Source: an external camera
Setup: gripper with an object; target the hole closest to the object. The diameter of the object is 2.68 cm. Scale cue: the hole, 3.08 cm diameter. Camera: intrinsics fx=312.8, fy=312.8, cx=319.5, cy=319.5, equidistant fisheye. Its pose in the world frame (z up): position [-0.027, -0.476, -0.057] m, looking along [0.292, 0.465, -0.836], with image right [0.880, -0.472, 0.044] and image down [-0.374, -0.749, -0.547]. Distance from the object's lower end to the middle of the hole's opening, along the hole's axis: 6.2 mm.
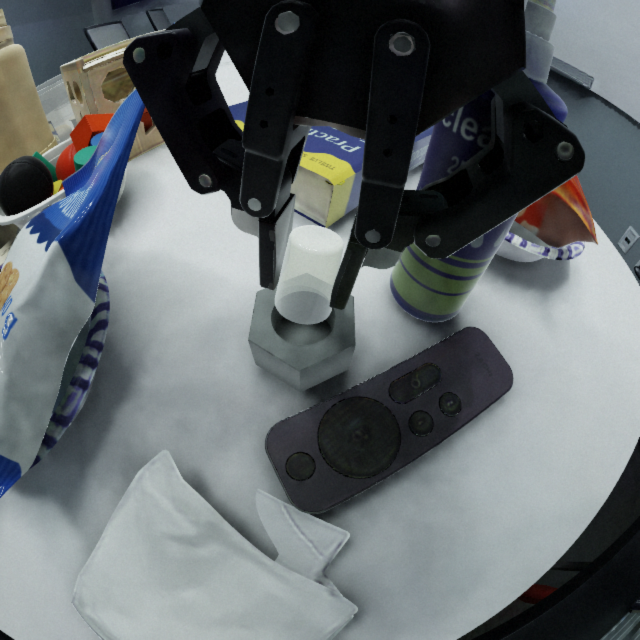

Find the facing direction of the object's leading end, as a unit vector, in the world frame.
[-0.23, -0.12, -0.97]

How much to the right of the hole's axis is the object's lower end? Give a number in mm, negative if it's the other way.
0.0

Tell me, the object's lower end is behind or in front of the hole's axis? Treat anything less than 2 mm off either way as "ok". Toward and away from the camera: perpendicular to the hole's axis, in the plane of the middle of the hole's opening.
Behind

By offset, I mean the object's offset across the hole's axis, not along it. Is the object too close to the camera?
No.

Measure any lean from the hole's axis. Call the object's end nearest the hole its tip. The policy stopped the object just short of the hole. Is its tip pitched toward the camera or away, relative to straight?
Its tip is pitched toward the camera.

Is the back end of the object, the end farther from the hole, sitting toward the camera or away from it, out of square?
Away from it

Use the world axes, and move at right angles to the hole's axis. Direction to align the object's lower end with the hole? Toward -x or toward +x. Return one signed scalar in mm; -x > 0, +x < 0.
+1.3

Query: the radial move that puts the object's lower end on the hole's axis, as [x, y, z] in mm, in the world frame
[-1.3, -2.6, 0.0]

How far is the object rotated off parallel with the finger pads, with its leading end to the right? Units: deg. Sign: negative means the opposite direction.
0

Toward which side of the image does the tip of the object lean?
Left

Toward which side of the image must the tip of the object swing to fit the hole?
Right

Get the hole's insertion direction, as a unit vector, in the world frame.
[0.00, 0.00, -1.00]

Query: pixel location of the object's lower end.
(303, 303)

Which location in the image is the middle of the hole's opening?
(303, 316)

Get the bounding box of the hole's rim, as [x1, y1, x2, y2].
[271, 291, 335, 345]

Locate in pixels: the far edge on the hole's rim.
(303, 291)

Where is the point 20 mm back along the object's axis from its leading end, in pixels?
(310, 268)

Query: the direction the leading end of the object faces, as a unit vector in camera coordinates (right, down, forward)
[-0.19, 0.70, 0.69]

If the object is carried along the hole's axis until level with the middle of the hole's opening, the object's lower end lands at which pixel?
(303, 311)

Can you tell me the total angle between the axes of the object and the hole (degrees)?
15
